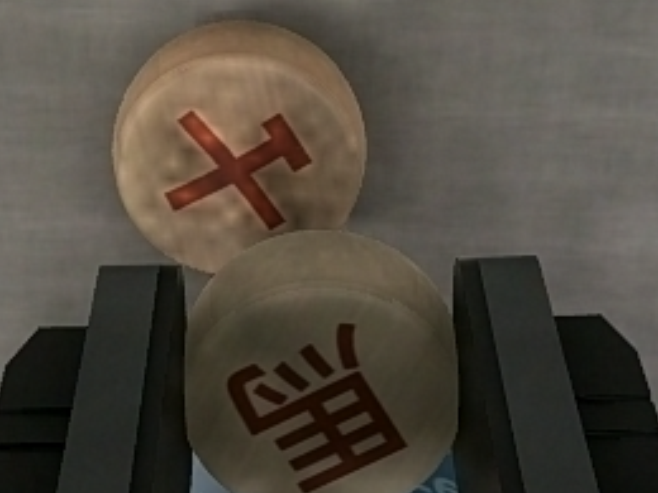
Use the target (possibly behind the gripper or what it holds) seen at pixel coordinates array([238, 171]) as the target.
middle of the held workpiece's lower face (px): (319, 343)
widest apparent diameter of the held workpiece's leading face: 268 px
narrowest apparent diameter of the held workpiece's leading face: 229 px
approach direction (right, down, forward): [-0.01, -0.39, 0.92]
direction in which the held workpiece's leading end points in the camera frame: [-0.01, -0.39, 0.92]
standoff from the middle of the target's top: 15.8 mm
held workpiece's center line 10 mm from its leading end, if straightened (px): (321, 405)
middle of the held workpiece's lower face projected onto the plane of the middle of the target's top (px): (317, 259)

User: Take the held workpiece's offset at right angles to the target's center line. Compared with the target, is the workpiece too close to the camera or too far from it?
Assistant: Too far

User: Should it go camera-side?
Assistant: Yes.

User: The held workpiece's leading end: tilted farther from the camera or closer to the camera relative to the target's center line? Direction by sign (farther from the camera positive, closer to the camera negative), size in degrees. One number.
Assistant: 0

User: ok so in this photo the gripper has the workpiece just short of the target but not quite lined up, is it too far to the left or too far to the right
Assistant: too far to the right

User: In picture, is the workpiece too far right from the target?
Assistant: Yes
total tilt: 0°
